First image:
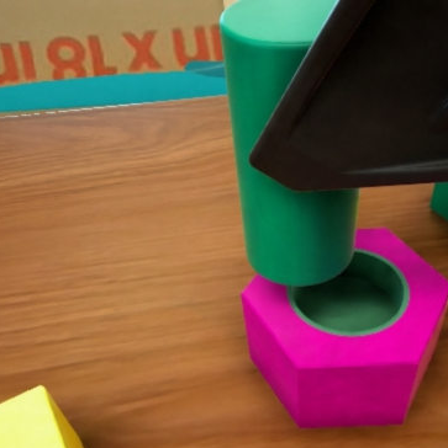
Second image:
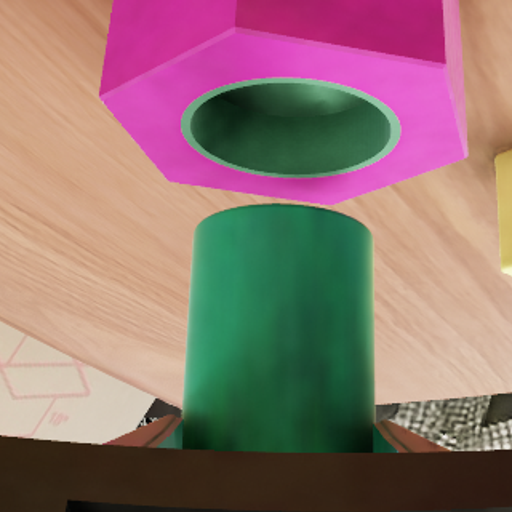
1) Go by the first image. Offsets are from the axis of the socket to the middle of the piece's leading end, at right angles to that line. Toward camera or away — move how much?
3.0 mm toward the camera.
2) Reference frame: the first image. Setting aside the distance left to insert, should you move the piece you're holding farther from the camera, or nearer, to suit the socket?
Nearer
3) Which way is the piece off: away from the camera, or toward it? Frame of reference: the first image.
away
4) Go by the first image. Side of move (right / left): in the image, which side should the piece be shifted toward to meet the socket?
Right
